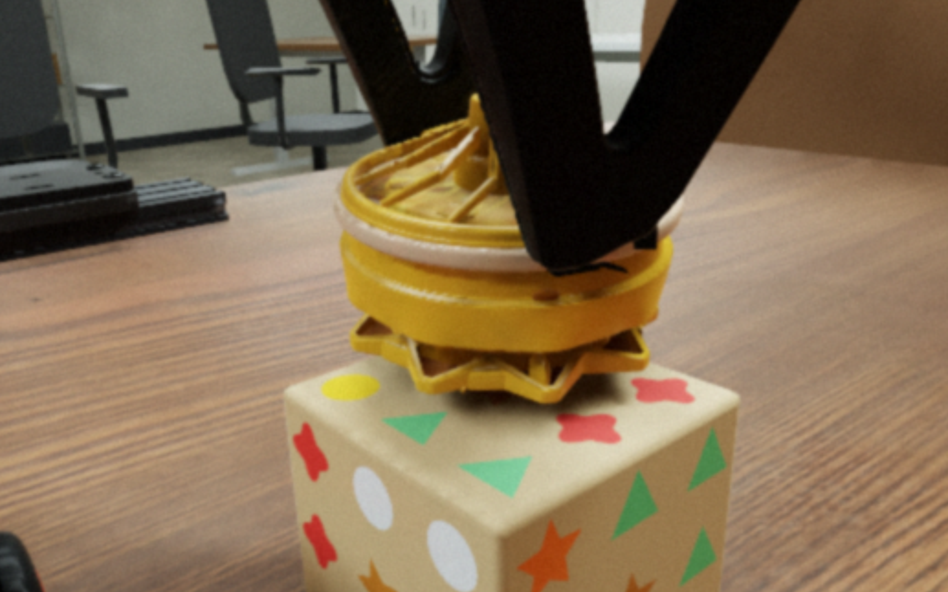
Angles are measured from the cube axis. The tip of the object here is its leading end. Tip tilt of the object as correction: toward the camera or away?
As correction, the tip should be tilted 6° toward the camera.
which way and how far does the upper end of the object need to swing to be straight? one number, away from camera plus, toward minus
+6°
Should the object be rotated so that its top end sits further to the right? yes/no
no
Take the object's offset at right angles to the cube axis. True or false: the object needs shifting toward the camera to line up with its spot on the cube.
True
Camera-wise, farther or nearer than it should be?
Farther
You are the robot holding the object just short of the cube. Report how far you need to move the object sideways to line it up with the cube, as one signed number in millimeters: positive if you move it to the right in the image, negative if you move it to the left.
+1 mm
